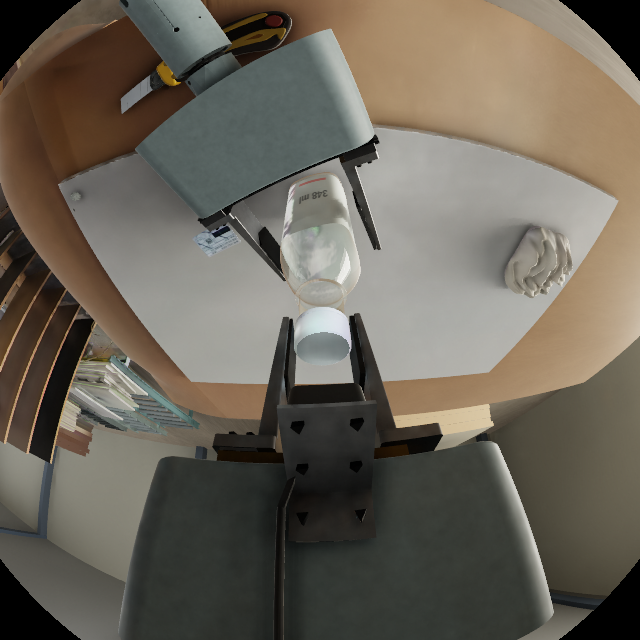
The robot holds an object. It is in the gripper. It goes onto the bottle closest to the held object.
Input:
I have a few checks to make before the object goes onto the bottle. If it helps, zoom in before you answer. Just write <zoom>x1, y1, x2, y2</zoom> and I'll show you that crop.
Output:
<zoom>260, 290, 360, 390</zoom>
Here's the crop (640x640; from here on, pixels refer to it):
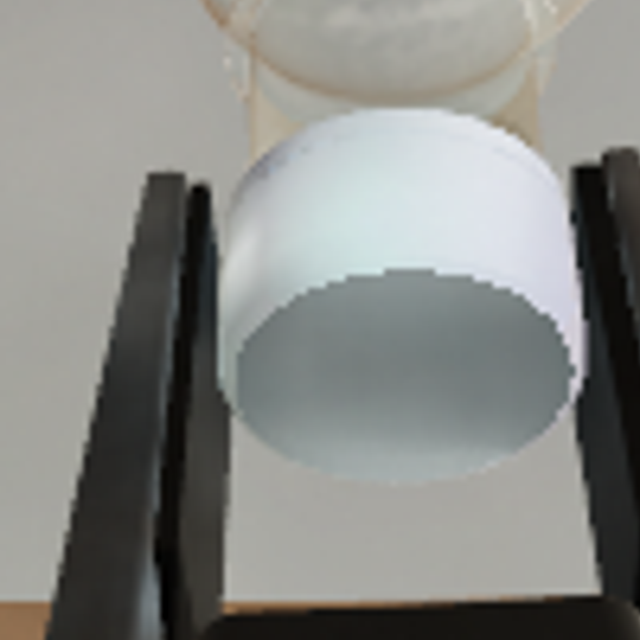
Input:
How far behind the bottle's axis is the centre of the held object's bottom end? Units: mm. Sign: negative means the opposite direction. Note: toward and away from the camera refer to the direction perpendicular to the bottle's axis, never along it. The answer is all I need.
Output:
-0.1
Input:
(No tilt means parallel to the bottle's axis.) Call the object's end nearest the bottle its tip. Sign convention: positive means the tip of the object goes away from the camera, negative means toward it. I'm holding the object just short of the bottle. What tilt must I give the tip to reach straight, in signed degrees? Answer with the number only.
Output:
-7.6
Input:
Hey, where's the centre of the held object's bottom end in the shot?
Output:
(397,235)
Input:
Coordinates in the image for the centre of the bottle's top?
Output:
(395,186)
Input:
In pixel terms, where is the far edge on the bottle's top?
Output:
(398,270)
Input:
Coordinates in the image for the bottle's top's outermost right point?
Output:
(545,181)
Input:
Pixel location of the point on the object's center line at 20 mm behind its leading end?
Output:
(403,380)
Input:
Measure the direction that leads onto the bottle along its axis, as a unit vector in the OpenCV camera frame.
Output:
[-0.02, -0.80, 0.60]
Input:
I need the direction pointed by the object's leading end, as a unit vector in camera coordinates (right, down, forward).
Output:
[-0.03, -0.71, 0.70]
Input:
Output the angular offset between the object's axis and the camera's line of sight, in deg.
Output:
46.9°
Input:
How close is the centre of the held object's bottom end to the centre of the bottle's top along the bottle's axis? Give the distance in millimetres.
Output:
6.7 mm
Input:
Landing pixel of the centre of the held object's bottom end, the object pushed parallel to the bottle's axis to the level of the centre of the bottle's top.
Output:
(395,185)
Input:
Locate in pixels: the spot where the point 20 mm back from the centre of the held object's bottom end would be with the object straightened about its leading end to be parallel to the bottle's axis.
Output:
(402,395)
